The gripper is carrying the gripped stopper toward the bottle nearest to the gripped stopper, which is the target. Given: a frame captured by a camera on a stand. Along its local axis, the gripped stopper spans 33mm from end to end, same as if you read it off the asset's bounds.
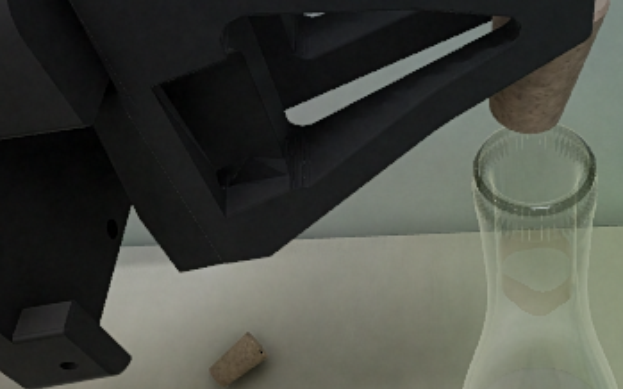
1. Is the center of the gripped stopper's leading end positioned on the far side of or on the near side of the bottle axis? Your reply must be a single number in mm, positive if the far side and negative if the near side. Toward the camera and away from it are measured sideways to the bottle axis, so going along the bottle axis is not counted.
11.6

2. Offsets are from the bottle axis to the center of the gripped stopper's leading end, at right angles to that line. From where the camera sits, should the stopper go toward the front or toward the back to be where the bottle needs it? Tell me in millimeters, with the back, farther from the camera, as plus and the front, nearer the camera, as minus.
-11.6 mm

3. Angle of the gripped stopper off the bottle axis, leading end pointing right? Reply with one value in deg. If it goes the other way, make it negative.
-11.3

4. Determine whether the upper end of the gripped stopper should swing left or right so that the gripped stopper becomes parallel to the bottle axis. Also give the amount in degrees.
left, 11.3°
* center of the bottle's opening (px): [534, 162]
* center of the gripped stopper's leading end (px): [524, 109]
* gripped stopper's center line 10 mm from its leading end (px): [532, 77]
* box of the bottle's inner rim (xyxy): [485, 127, 583, 201]
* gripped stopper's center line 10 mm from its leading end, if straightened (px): [523, 77]
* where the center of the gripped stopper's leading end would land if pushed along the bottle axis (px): [525, 124]
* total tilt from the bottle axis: 11.3°
